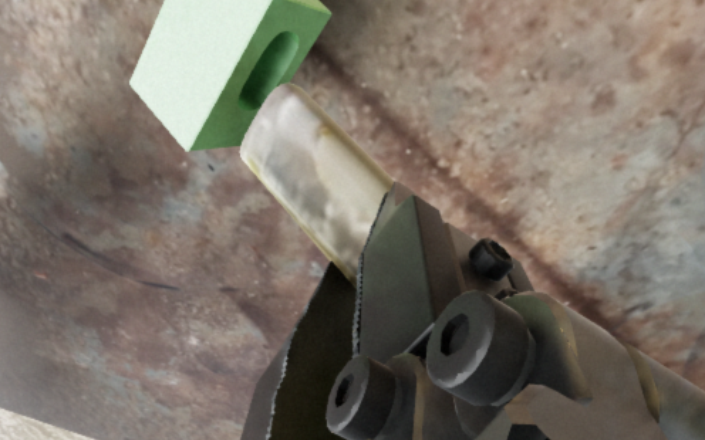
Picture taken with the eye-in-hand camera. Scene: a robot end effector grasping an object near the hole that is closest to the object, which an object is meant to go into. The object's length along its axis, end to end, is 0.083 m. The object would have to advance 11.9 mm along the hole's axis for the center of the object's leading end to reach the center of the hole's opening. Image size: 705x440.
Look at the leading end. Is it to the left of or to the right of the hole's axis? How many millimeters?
left, 8.7 mm
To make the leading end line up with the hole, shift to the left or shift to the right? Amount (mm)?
right, 8.7 mm
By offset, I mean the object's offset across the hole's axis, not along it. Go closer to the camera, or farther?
Farther.
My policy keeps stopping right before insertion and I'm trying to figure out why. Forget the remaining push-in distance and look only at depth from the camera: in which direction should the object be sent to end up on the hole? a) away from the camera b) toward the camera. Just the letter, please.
a
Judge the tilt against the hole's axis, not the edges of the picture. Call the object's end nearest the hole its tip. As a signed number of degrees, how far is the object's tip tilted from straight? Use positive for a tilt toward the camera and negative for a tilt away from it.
-7.3°
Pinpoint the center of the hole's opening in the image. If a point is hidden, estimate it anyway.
[268, 73]
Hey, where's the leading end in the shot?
[267, 121]
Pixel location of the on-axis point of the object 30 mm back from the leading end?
[343, 201]
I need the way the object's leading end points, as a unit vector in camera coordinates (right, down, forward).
[-0.65, -0.67, 0.35]
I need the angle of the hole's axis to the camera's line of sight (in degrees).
58.0°
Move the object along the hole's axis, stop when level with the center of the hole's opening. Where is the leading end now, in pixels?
[238, 90]
